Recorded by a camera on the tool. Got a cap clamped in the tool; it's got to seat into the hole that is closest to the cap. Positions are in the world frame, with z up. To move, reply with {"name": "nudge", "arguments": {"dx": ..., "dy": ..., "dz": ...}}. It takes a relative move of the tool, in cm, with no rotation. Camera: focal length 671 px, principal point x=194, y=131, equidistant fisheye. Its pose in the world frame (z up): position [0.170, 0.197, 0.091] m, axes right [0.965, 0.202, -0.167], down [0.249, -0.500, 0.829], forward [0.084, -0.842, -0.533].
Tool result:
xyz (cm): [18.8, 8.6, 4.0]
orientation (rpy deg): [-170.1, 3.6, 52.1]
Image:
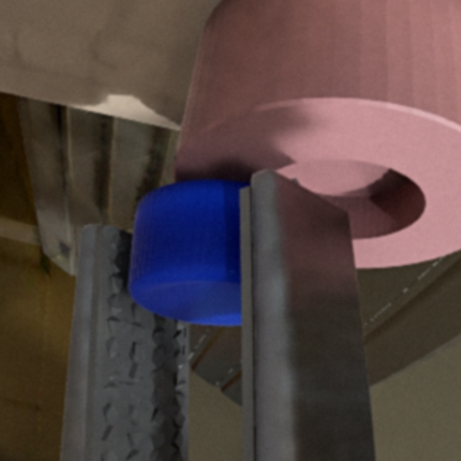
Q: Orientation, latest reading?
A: [-170.1, 3.6, 52.1]

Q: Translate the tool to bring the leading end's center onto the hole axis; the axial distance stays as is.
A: {"name": "nudge", "arguments": {"dx": 2.1, "dy": 0.7, "dz": 0.0}}
